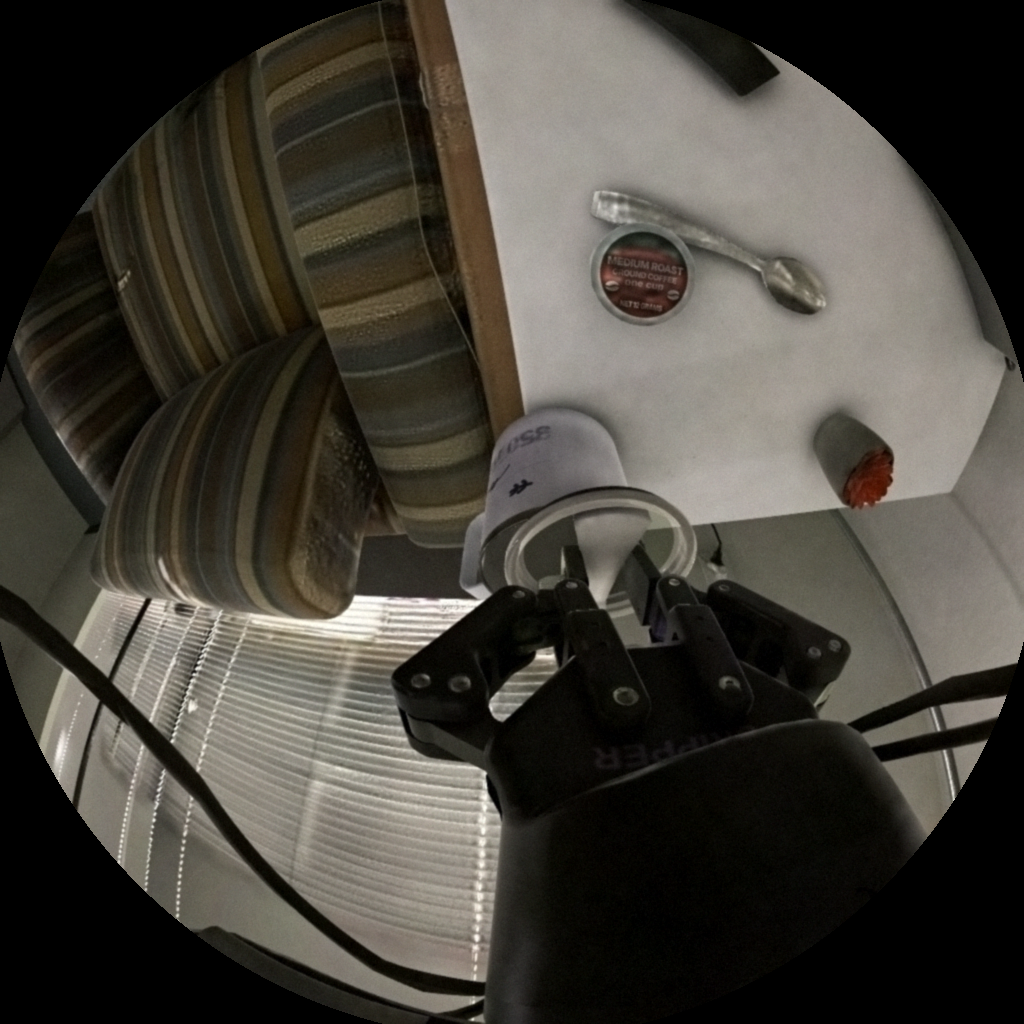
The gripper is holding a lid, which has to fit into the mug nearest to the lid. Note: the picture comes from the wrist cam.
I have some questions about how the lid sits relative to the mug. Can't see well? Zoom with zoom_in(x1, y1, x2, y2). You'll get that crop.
zoom_in(360, 350, 800, 790)
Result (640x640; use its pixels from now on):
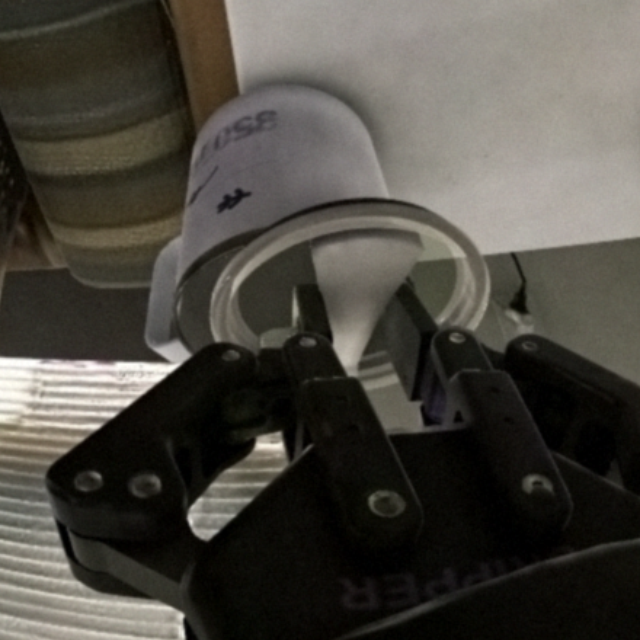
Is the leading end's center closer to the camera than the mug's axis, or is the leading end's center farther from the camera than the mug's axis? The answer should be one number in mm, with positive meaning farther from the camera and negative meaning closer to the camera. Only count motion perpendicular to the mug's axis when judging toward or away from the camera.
-16
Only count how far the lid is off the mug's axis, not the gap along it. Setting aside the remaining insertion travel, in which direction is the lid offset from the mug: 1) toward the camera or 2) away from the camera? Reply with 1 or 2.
1
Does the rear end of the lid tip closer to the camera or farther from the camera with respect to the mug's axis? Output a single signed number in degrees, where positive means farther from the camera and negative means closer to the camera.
-1
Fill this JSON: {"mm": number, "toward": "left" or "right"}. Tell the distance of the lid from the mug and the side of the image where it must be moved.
{"mm": 19, "toward": "left"}
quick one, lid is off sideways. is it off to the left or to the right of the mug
to the right
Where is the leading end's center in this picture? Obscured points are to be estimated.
(348, 296)
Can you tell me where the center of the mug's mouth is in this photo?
(295, 324)
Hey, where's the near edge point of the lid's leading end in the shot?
(343, 198)
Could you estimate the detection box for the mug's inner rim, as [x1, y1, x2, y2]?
[176, 239, 413, 384]
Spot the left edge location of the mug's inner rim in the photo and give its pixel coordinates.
(179, 335)
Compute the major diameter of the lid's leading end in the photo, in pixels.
252
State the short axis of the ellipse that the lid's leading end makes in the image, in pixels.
164
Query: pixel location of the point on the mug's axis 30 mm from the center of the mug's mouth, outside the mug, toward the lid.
(300, 399)
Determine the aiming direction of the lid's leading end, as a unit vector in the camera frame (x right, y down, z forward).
[0.03, -0.69, 0.73]
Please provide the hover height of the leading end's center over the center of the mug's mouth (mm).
3
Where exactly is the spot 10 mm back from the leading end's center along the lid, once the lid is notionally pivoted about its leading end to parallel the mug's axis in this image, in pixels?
(352, 320)
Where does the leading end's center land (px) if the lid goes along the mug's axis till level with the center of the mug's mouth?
(348, 290)
